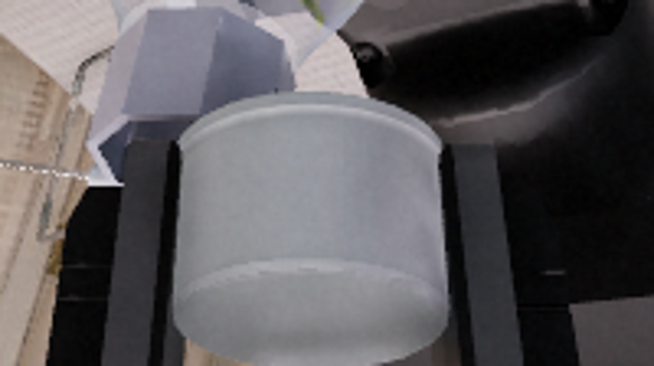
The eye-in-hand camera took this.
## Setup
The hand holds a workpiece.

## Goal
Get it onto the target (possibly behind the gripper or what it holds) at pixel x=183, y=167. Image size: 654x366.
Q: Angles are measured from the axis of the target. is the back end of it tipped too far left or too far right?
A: right
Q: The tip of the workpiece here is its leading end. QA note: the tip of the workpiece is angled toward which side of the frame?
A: Left
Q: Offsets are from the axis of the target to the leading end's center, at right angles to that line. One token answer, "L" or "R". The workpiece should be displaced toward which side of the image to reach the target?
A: L
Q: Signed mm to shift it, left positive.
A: 16 mm
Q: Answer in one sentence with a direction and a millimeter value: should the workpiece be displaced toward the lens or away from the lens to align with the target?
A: It should be displaced 12 mm away from the lens.
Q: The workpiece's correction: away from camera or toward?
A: Away from the camera.
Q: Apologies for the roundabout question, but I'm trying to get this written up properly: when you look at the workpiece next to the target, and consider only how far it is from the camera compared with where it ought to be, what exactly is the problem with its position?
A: It's too close to the camera
